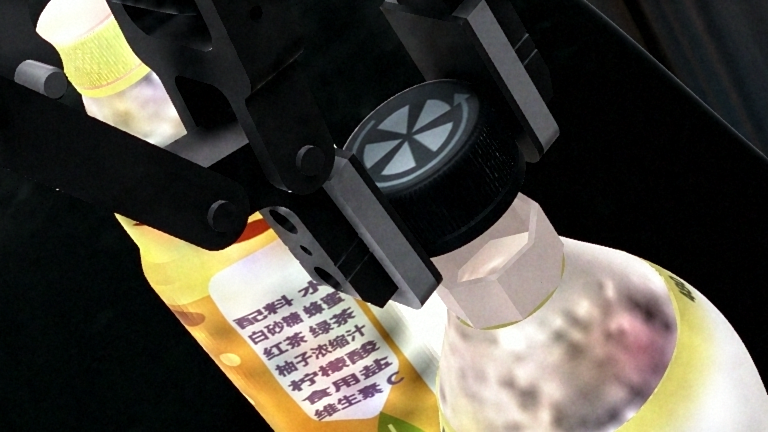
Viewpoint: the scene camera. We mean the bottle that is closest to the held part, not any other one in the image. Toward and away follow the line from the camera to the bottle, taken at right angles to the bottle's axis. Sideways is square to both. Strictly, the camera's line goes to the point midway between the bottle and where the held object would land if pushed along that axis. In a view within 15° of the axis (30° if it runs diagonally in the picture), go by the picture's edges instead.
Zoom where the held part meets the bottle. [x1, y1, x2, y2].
[390, 90, 630, 330]
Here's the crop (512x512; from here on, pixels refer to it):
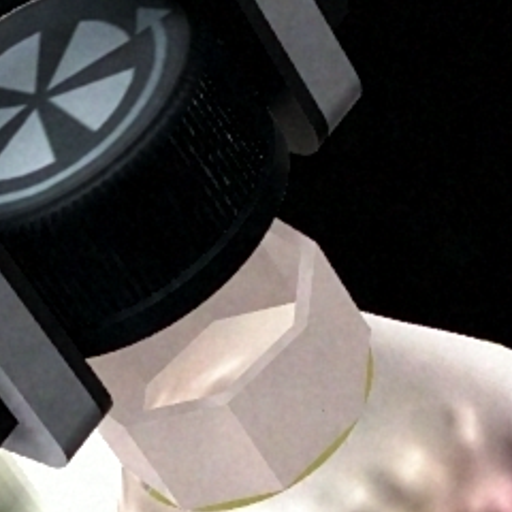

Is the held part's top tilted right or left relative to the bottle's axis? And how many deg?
2° left

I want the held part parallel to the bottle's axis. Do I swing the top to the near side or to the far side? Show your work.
Bottom at (128, 225)
10 mm back along its center line: (73, 148)
If it were straight, that would be at (79, 150)
The difference has a component of 4.9 px to the far side
At about 7.11 px/mm, that's 4.9 / 7.11 = 0.7 mm
Its top leans asin(0.7 / 10) = 4° that way, so its bottom points to the near side
Final answer: near side

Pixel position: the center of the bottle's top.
(187, 312)

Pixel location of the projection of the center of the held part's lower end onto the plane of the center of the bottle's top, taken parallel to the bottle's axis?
(186, 313)
